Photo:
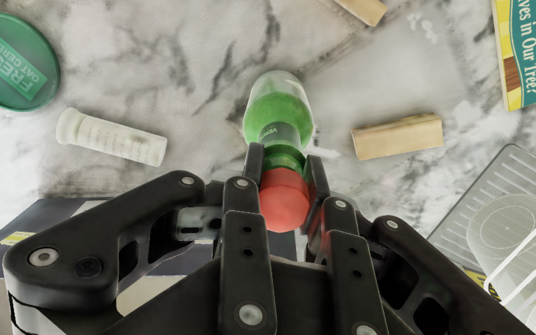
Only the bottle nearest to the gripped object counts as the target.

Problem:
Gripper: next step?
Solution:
Tilt the gripped object's back end 2° to the near side, pivoting on its leading end. Then slide it straight on.
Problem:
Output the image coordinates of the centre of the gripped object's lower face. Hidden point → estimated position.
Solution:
(280, 191)
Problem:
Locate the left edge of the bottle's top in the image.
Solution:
(256, 186)
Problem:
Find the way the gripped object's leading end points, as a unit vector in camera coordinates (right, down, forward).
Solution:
[0.01, -0.45, 0.89]
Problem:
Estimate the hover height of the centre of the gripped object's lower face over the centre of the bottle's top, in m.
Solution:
0.0043 m
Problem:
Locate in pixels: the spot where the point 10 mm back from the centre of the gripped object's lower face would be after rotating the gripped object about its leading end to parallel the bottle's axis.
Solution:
(280, 203)
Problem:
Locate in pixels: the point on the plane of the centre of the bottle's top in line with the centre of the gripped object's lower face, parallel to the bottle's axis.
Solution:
(280, 186)
